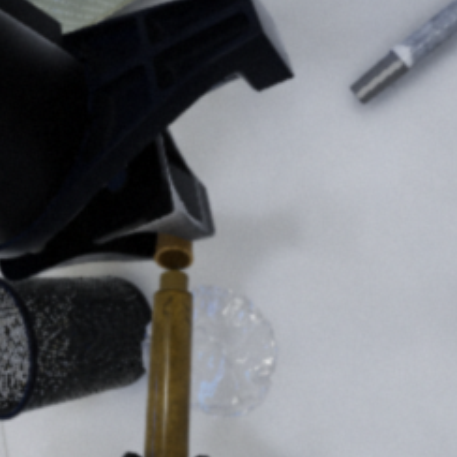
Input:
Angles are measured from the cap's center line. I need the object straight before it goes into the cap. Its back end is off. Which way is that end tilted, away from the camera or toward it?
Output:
Away from the camera.
